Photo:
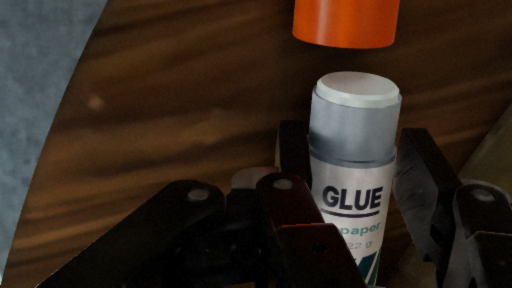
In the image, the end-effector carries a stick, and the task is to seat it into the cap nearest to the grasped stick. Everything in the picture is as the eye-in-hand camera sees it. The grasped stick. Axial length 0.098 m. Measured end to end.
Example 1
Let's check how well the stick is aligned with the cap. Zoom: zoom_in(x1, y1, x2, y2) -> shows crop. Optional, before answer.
zoom_in(242, 18, 512, 288)
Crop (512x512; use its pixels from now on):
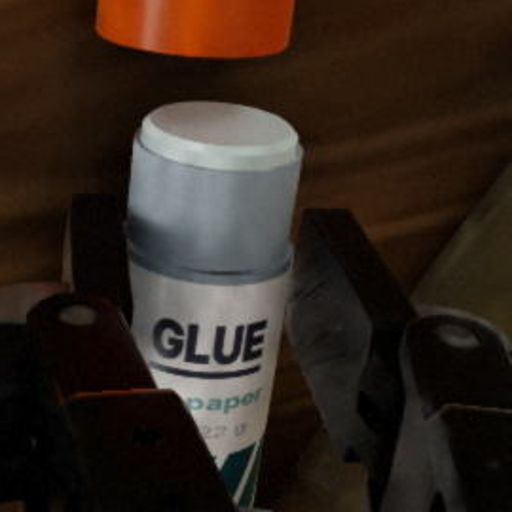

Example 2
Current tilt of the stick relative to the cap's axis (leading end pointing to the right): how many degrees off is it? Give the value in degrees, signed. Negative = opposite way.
0.1

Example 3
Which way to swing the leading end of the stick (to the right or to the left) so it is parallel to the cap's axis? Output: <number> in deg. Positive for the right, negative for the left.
-0.1

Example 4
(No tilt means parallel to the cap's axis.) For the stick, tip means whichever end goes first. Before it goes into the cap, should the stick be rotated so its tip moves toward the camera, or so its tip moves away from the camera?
It should be rotated so its tip moves away from the camera.

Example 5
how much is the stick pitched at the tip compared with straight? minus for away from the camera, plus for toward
+2.9°

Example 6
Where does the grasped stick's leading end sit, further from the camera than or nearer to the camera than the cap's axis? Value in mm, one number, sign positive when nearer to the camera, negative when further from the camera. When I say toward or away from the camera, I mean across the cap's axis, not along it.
0.8

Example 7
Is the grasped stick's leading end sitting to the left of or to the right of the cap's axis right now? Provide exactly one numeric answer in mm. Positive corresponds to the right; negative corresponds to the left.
5.5

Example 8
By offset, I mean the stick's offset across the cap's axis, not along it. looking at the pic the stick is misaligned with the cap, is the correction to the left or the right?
to the left
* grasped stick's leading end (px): [220, 121]
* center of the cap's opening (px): [191, 37]
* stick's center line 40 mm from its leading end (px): [190, 360]
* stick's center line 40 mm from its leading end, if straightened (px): [191, 366]
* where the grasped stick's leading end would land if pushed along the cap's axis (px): [230, 41]
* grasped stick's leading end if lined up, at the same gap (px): [182, 116]
